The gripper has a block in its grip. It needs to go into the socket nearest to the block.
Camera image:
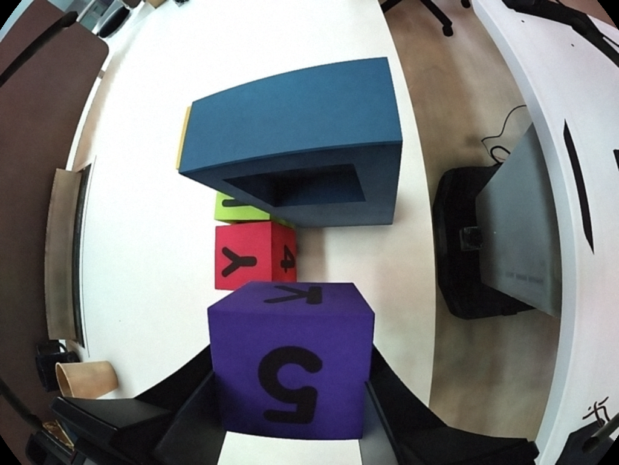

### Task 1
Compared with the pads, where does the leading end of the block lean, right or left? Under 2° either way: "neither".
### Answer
neither

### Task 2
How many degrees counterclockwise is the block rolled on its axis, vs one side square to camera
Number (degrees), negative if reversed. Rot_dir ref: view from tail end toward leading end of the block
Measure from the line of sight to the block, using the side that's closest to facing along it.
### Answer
5

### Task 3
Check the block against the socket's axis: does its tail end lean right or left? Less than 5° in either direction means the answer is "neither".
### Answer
neither

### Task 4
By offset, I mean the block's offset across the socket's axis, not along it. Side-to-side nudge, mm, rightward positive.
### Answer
2.6 mm

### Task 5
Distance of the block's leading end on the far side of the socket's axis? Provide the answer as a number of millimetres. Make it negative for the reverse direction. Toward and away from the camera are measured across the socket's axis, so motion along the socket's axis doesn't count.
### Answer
-11.2

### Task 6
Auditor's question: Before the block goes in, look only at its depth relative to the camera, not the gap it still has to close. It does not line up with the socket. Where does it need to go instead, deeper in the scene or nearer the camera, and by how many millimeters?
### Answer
Deeper in the scene, 11.2 mm

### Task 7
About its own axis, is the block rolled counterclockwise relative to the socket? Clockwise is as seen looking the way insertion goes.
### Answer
no

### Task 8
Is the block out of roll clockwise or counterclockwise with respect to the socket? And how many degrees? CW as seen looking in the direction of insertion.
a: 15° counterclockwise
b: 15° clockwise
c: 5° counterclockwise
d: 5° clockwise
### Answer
b

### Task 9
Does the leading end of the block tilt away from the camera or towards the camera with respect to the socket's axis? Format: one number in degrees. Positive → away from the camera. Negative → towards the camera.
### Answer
-7

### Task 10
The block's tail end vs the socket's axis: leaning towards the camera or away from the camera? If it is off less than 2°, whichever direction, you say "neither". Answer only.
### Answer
away
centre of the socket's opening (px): (303,190)
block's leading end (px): (295,293)
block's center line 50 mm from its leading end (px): (297,401)
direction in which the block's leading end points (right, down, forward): [0.00, -1.00, 0.01]
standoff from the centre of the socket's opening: 43.2 mm
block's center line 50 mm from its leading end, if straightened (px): (296,408)
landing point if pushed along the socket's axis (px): (297,182)
